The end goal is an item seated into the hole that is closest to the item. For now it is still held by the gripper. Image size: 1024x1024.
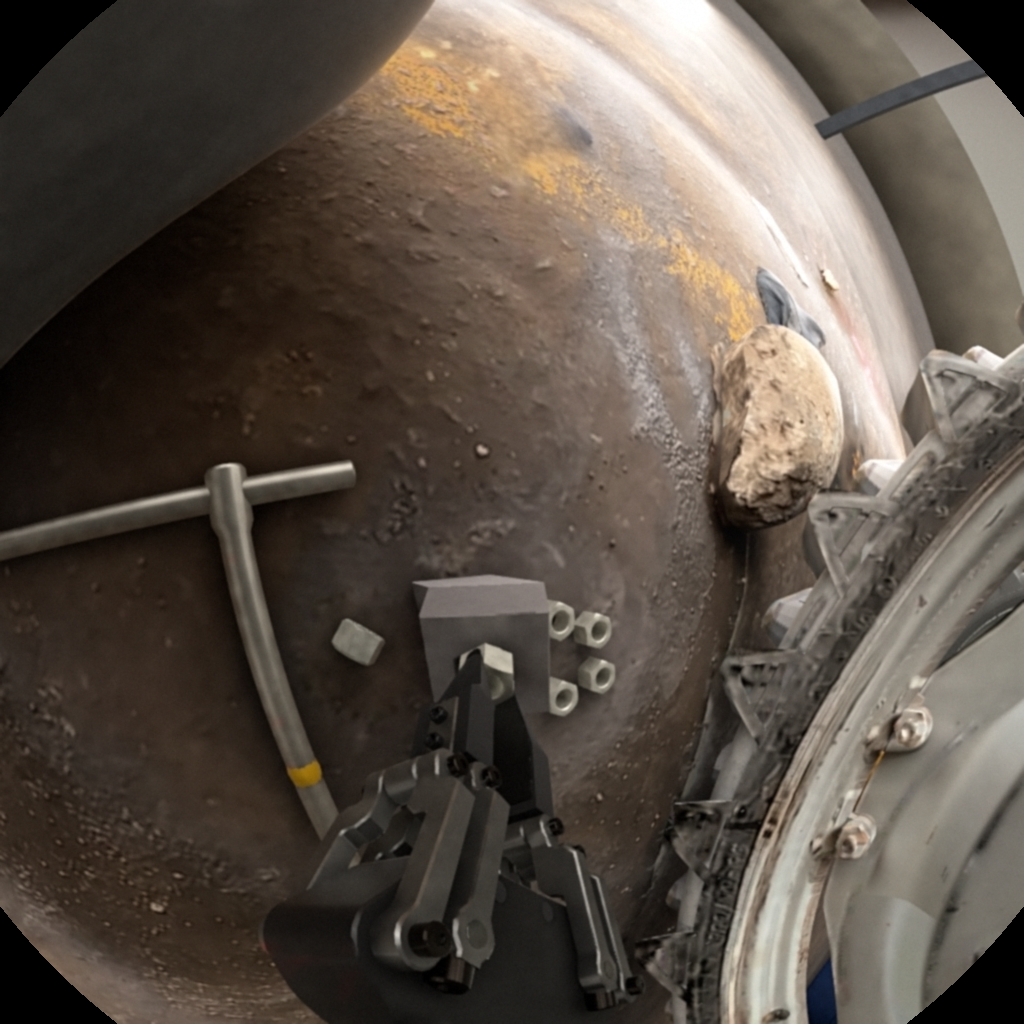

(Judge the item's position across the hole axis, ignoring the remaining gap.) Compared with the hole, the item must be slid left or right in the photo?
Left
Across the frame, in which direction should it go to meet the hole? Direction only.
left
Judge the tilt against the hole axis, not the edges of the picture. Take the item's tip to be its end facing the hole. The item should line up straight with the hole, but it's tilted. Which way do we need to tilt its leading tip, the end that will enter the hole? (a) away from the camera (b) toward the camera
a
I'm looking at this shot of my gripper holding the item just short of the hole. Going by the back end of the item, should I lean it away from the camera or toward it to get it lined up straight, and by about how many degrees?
Toward the camera, 3°
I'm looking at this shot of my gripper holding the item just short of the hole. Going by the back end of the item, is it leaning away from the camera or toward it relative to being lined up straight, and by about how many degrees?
Away from the camera, 3°
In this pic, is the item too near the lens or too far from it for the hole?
Too near
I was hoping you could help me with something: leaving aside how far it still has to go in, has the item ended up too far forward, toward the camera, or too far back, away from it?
forward
